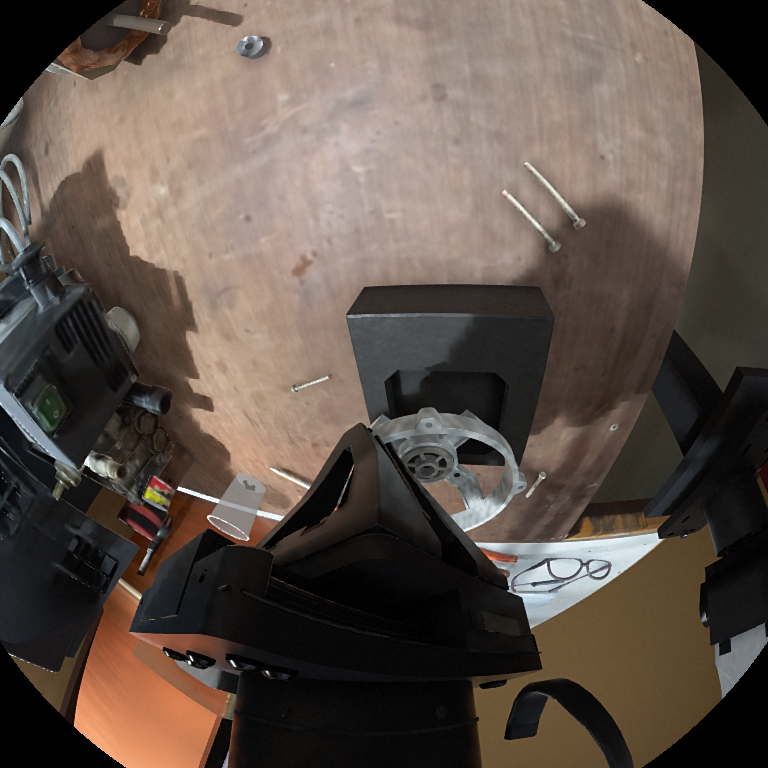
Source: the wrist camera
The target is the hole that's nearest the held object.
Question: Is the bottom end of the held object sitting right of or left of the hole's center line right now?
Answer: Left
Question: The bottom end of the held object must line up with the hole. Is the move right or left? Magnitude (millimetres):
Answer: 9.0 mm right
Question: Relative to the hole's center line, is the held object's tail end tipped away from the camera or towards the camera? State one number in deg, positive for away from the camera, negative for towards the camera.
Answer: -6.6
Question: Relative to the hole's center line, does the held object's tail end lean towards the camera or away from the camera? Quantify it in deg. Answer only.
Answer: 6.6° towards
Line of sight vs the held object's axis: 46.5°
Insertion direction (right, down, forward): [0.21, -0.64, 0.74]
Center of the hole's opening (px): (446, 417)
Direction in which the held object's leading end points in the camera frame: [0.04, -0.56, 0.83]
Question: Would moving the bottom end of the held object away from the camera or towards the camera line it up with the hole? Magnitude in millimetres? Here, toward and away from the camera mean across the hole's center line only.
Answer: 4.2 mm towards
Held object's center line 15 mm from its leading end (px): (427, 474)
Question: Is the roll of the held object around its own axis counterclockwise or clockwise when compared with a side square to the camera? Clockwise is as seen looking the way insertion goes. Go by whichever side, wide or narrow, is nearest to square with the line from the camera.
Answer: Clockwise
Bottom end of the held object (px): (425, 453)
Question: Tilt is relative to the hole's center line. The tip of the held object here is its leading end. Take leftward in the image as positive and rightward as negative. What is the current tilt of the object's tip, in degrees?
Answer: 9.9°
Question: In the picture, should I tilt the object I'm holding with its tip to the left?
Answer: No
